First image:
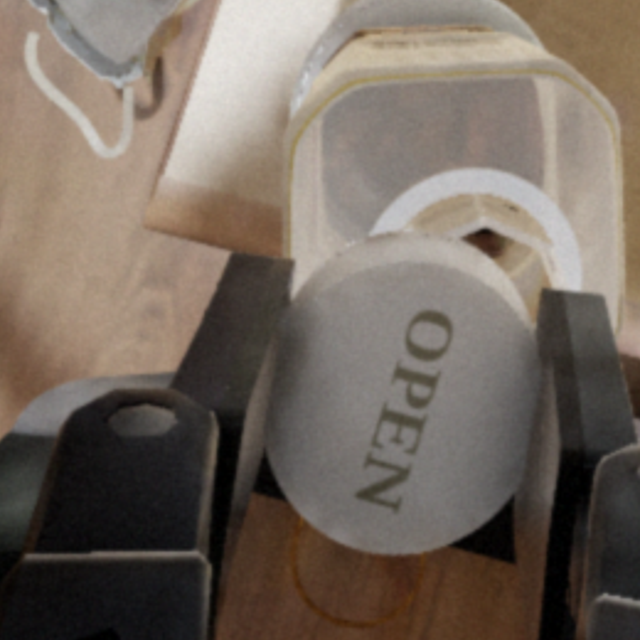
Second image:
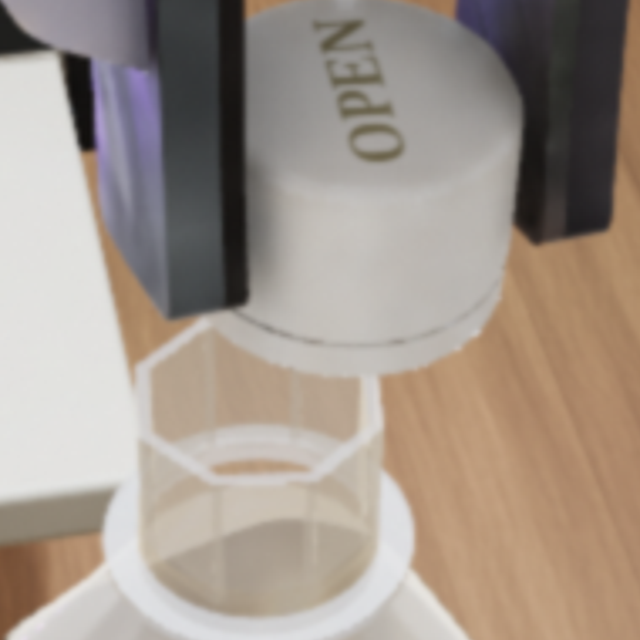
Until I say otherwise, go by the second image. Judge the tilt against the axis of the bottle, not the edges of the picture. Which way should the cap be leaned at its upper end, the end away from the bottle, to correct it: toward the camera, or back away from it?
Back away from it
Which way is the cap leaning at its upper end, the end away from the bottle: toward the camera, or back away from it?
Toward the camera
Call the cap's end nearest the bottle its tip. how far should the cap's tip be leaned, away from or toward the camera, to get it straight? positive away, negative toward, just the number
-3°
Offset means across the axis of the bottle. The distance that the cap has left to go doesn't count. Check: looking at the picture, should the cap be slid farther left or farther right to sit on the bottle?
Farther left
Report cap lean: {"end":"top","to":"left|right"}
{"end":"top","to":"right"}
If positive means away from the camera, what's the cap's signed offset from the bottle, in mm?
+6.4 mm
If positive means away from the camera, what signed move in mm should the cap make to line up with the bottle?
-6.4 mm
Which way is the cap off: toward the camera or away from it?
Away from the camera, 6.4 mm.
